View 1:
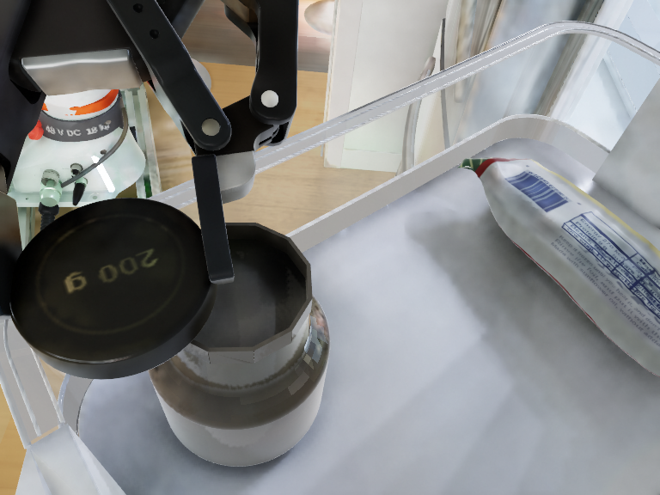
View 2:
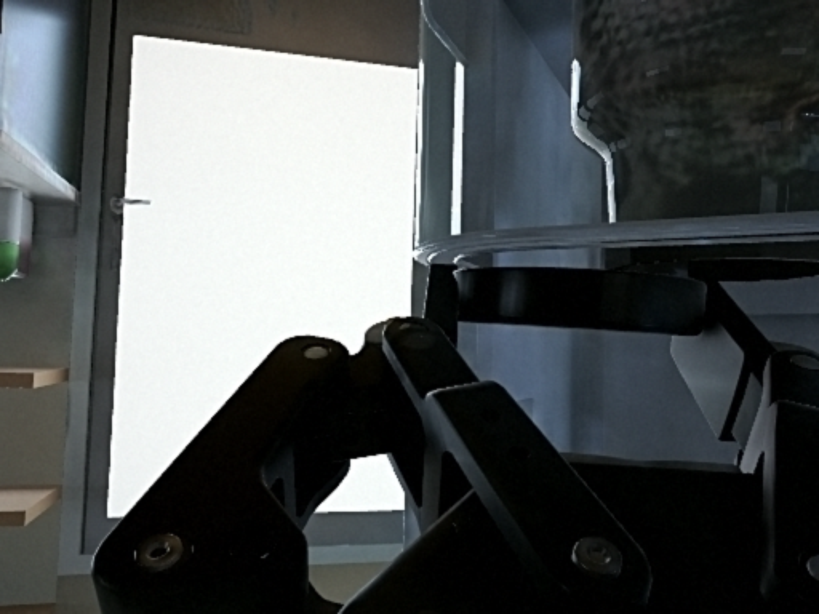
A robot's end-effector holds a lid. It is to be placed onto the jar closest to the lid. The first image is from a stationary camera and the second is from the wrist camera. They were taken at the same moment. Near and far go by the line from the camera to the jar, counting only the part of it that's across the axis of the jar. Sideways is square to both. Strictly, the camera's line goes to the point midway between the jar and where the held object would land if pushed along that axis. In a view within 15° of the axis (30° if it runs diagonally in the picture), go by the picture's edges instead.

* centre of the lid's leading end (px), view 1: (122, 290)
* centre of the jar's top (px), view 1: (234, 281)
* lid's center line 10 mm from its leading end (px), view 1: (114, 273)
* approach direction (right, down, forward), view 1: [-0.08, 0.61, 0.79]
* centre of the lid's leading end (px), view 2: (573, 279)
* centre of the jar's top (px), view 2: (718, 273)
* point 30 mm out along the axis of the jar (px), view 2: (716, 398)
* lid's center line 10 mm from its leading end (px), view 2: (570, 320)
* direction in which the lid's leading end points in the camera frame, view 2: [0.06, -1.00, 0.02]
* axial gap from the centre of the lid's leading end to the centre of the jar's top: 2.7 mm
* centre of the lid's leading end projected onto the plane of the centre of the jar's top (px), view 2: (573, 267)
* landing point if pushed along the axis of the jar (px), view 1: (124, 295)
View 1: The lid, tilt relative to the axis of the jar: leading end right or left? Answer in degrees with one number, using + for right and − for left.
2
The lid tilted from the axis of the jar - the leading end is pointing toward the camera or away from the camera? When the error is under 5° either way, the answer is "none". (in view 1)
none
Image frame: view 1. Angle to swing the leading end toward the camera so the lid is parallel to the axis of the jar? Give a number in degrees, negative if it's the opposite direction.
1
